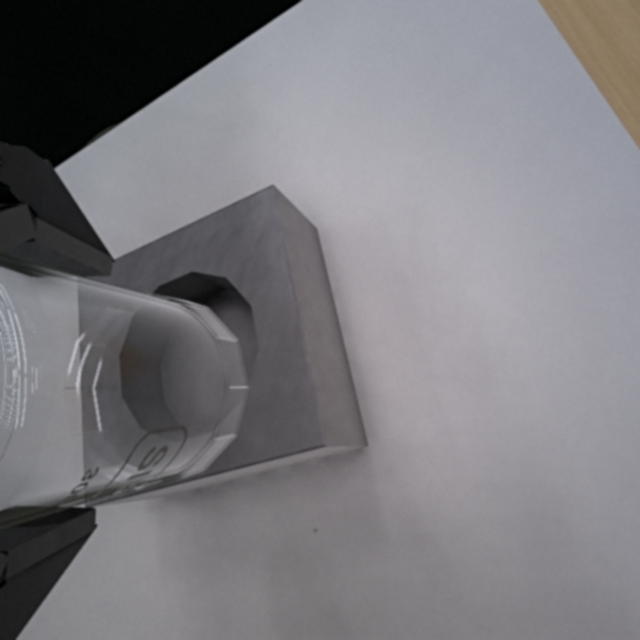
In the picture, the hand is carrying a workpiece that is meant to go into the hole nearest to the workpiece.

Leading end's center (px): (166, 387)
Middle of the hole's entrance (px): (183, 353)
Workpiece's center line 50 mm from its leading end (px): (74, 388)
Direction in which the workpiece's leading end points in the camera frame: [0.29, 0.13, 0.95]
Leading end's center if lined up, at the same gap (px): (171, 349)
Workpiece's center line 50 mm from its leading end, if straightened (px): (62, 371)
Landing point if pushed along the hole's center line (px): (179, 389)
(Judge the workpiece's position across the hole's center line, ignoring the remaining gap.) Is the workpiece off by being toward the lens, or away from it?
Toward the lens, 3.0 mm.
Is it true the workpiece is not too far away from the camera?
Yes
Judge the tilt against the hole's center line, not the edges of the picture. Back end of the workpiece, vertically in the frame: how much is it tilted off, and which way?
5°, down
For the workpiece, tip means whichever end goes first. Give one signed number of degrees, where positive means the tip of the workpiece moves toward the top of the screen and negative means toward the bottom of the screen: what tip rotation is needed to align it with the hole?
-5
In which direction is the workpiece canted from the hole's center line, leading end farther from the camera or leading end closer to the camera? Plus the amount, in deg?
Farther, 8°
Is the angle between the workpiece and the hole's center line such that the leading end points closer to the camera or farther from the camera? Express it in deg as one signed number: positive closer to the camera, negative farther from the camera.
-8
